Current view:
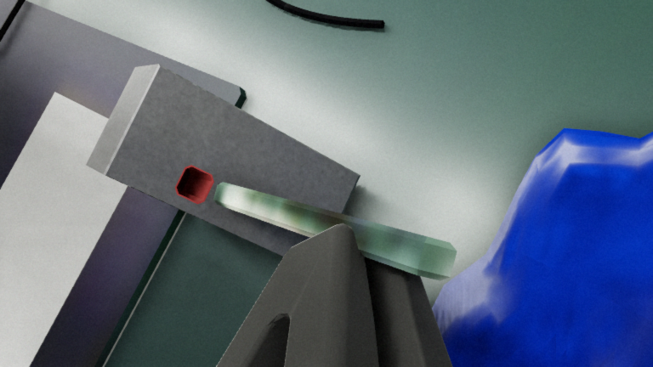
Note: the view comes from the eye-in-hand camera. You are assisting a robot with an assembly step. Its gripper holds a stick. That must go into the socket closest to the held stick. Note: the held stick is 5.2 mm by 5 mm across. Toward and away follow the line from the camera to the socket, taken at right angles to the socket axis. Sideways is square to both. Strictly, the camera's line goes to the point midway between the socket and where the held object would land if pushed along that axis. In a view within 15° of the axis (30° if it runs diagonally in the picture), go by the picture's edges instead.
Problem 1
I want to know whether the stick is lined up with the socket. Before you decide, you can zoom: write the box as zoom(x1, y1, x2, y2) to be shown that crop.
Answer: zoom(120, 120, 280, 280)
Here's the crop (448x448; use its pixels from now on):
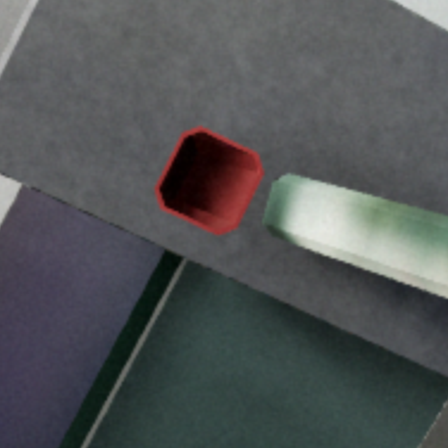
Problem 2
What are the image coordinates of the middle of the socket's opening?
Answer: (209, 181)
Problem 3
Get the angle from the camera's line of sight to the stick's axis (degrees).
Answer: 21
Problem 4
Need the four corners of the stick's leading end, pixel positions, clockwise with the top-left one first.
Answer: (276, 170), (337, 186), (320, 247), (259, 232)
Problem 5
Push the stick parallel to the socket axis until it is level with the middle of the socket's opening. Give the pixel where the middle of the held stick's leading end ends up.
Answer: (266, 197)
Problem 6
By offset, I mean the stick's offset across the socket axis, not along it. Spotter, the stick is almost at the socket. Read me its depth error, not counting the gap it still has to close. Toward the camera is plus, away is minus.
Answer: -5.0 mm
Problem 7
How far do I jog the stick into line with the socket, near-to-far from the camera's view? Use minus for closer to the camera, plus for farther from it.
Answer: -5.0 mm
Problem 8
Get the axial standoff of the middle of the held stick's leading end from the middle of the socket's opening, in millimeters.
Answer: 7.8
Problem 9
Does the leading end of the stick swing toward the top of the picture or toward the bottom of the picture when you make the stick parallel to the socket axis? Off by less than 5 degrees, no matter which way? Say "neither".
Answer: neither
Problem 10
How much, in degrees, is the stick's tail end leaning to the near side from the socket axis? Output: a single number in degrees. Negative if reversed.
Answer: 0
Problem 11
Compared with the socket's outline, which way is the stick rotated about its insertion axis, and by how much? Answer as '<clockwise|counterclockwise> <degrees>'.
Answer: counterclockwise 11
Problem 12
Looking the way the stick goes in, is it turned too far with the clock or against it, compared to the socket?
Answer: Against it
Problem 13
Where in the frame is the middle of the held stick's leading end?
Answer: (298, 209)
